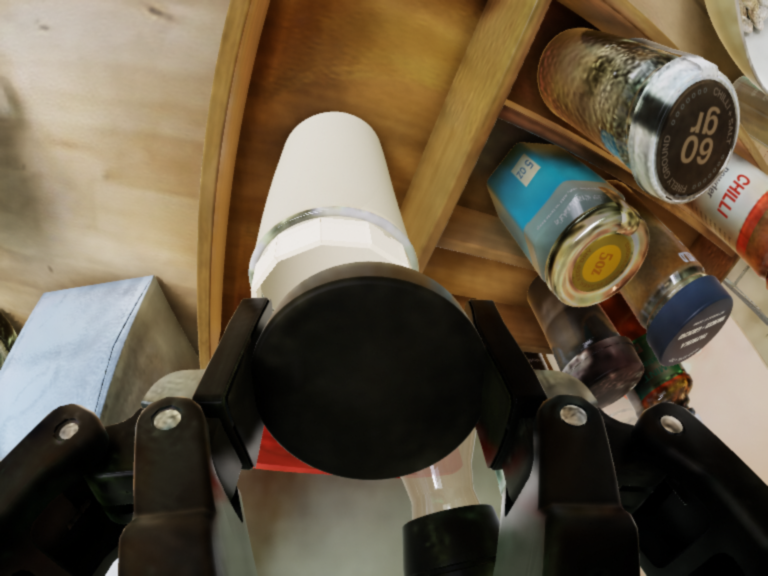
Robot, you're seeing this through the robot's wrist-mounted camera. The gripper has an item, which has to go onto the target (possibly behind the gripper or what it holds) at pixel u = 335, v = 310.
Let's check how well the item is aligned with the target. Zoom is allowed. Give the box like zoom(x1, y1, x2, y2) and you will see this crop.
zoom(220, 140, 560, 480)
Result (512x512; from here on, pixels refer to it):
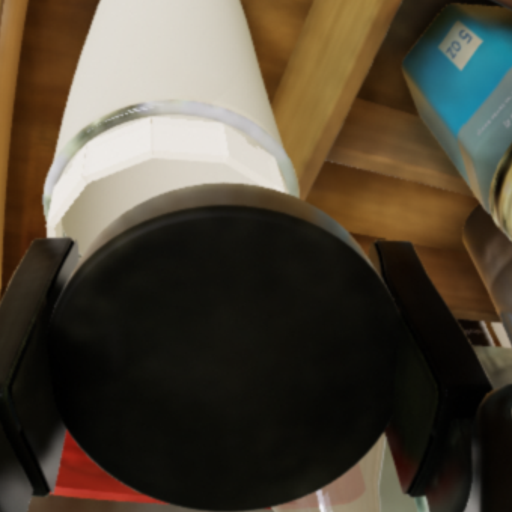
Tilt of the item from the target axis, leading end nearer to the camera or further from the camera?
further
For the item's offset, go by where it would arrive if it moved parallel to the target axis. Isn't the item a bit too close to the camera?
No
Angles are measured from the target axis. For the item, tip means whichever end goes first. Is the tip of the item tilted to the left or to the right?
The tip is tilted to the right.
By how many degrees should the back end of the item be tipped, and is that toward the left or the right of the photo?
4°, toward the right.
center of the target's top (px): [174, 257]
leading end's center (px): [224, 340]
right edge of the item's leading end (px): [384, 325]
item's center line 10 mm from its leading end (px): [225, 374]
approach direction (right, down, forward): [-0.13, -0.66, 0.74]
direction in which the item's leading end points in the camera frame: [-0.05, -0.29, 0.96]
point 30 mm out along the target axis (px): [185, 409]
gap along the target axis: 17.0 mm
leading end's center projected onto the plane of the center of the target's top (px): [214, 262]
